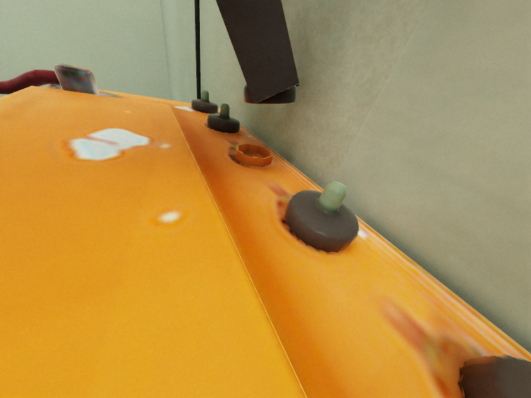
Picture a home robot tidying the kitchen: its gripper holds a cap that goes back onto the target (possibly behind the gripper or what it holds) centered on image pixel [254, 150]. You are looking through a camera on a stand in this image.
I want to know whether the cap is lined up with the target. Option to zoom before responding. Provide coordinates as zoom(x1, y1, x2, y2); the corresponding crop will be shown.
zoom(200, 70, 320, 190)
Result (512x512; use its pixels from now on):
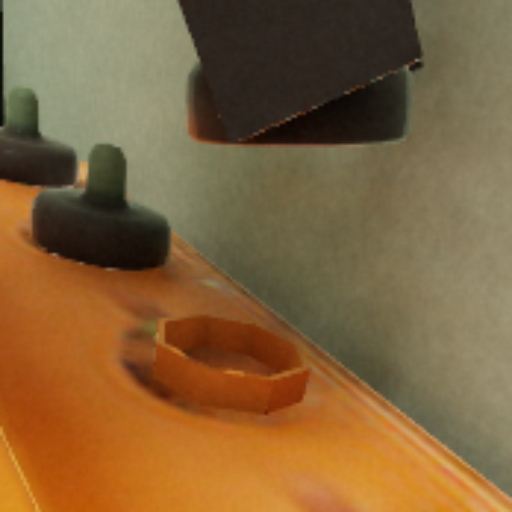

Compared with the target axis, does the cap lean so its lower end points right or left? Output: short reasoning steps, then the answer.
Lower end at [298, 139]
10 mm back along its center line: [299, 64]
If it were straight, that would be at [314, 66]
The difference has a component of 14.8 px left
At about 6.53 px/mm, that's 14.8 / 6.53 = 2.3 mm
Its back end leans asin(2.3 / 10) = 13° that way, so its lower end points right
=> right

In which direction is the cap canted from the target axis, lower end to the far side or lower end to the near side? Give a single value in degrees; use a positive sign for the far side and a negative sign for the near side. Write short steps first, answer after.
If it were straight, the cap would be seen about 85° from end-on
It's seen about 87° from end-on
Its back end leans 87 - 85 = 2° to the far side, so its lower end points to the near side
=> -2

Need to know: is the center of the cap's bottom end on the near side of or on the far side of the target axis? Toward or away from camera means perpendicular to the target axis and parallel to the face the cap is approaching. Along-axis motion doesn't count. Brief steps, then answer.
Lower end at [298, 139], target at [233, 343]
Gap along the axis ≈ 34.4 mm
Pushed straight on, it lands at [255, 342]
Its miss has a component of 6.5 px to the far side
Scale that way ≈ 1.85 px/mm
Offset = 6.5 / 1.85 = 3.5 mm
=> far side
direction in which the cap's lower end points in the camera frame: [0.00, 0.83, 0.56]
